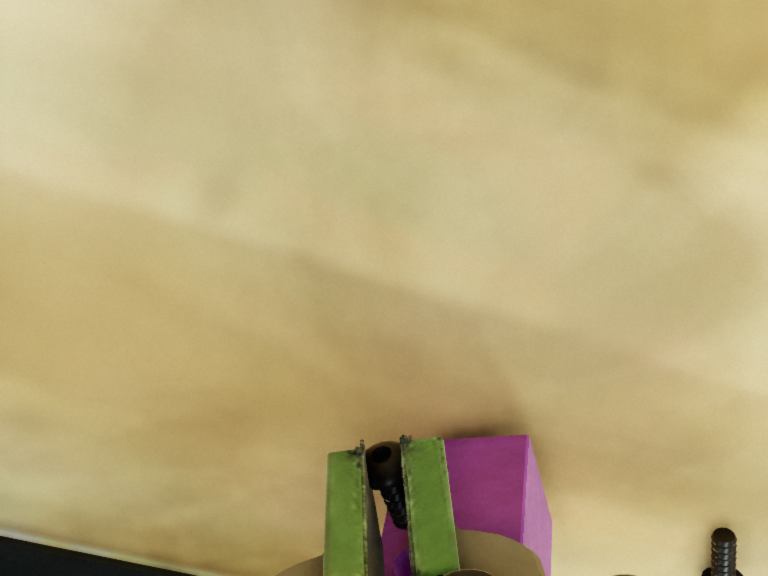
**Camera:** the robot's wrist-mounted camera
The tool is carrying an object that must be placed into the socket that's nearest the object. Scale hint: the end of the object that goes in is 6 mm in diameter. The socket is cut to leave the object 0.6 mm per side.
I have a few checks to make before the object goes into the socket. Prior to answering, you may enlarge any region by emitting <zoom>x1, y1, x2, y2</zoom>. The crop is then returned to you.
<zoom>300, 356, 520, 576</zoom>
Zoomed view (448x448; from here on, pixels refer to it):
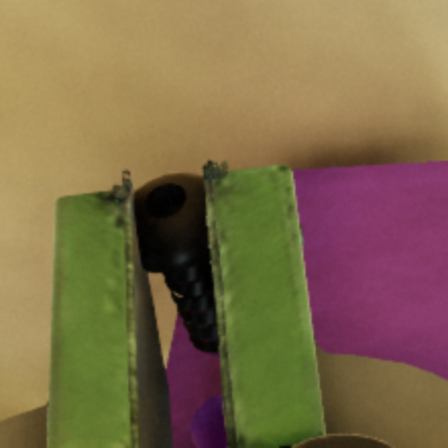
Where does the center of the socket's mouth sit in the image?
[226, 424]
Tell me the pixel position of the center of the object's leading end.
[221, 333]
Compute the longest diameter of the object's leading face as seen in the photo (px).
62 px
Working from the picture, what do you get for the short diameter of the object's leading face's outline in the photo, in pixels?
48 px
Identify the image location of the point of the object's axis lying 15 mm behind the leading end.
[178, 232]
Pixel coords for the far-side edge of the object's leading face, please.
[211, 311]
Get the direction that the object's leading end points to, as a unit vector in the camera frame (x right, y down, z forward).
[0.27, 0.77, 0.58]
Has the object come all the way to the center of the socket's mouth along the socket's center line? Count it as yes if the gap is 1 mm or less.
no
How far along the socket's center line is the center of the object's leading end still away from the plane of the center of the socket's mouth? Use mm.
6.0 mm
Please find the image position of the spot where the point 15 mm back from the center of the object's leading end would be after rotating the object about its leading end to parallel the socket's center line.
[178, 231]
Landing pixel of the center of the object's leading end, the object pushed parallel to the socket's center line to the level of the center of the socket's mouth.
[237, 371]
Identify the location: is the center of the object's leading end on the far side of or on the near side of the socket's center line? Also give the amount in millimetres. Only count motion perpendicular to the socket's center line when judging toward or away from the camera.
far side, 5.1 mm
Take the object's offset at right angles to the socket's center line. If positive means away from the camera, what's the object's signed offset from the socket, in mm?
+5.1 mm
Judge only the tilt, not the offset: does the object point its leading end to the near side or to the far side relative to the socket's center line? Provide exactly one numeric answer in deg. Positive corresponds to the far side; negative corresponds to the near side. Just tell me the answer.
1
